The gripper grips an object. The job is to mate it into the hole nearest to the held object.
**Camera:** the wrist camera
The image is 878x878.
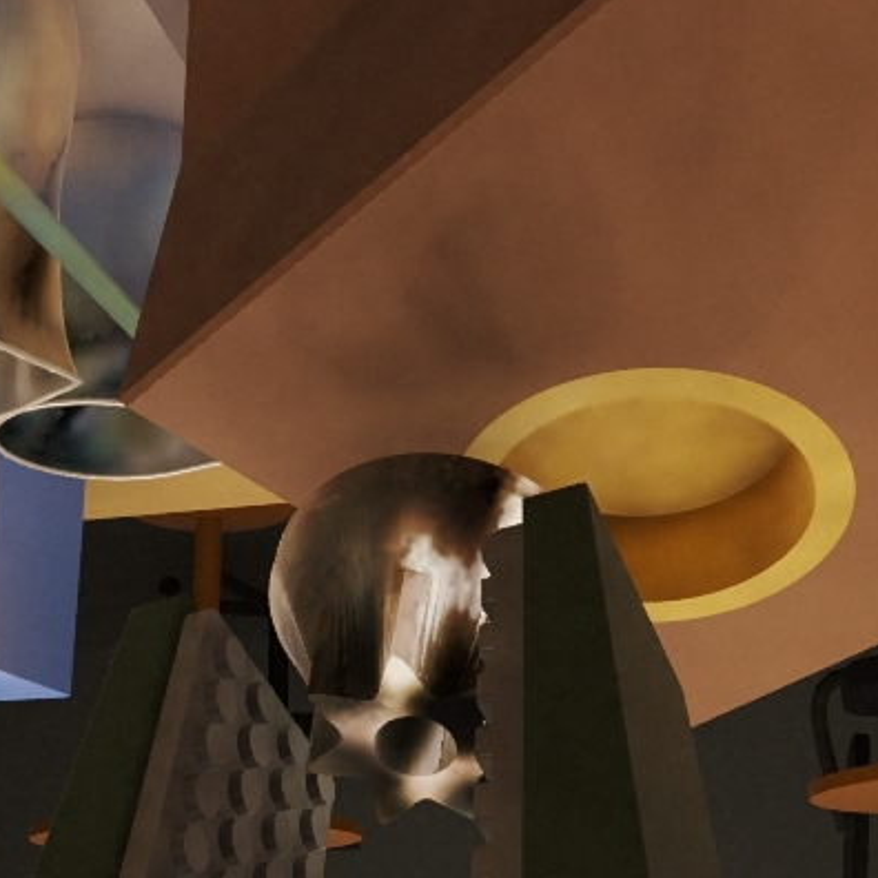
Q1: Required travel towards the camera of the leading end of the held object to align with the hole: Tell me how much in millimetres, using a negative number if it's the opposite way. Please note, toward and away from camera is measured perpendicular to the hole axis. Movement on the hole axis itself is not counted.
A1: -5.5

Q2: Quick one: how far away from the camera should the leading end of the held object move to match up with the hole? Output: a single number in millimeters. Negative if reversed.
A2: 5.5

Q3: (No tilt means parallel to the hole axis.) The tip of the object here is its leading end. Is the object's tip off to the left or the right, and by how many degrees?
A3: The right, 1.8°

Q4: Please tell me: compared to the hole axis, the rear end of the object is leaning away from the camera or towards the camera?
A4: towards

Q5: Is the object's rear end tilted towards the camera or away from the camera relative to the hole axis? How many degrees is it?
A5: 14.8° towards

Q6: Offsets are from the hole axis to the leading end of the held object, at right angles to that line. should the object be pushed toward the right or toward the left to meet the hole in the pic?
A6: toward the right

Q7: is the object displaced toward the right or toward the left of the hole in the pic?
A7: toward the left
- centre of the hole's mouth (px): [649, 507]
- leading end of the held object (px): [436, 588]
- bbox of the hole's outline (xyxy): [486, 396, 815, 602]
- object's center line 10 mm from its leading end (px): [425, 670]
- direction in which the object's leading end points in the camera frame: [0.11, -0.52, 0.85]
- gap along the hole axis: 13.0 mm
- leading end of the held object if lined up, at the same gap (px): [657, 628]
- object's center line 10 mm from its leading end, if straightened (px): [431, 692]
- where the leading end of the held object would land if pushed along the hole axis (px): [443, 468]
